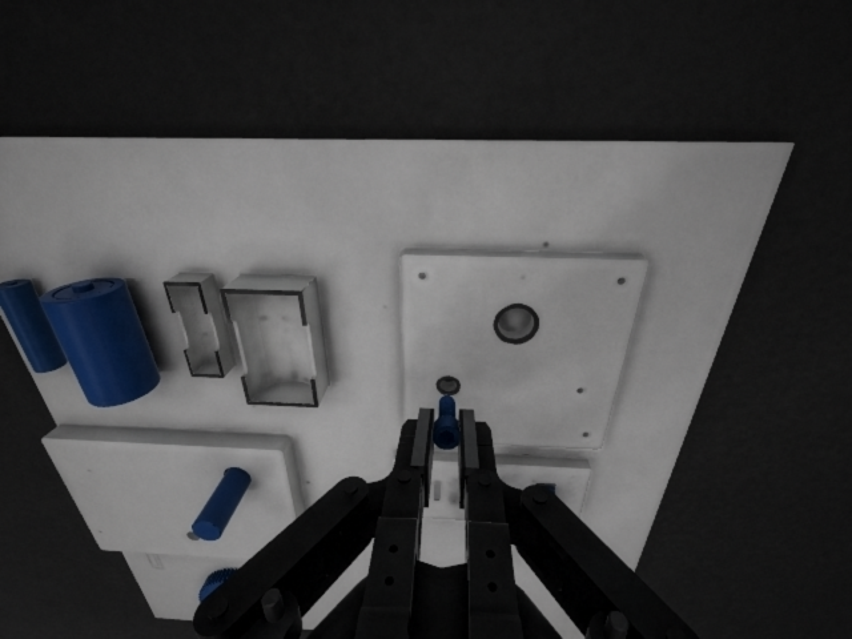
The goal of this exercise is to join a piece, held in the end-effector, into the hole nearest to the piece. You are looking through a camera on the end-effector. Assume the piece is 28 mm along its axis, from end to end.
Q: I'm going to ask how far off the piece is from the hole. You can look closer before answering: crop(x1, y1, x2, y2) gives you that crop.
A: crop(380, 310, 520, 450)
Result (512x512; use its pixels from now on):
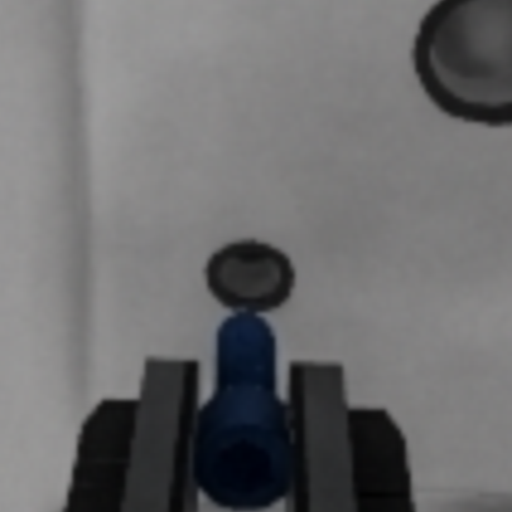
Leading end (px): (245, 338)
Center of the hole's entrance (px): (250, 277)
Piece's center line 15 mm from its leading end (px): (244, 402)
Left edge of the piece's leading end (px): (215, 336)
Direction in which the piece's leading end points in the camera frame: [0.06, -0.35, 0.93]
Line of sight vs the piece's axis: 32°
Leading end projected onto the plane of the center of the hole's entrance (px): (247, 278)
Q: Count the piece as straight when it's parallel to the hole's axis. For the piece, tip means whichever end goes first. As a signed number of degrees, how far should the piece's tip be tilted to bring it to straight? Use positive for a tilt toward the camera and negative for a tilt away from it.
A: +6°
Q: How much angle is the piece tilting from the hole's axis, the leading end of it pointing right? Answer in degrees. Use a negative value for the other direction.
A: 0
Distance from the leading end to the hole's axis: 0.4 mm
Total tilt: 6°
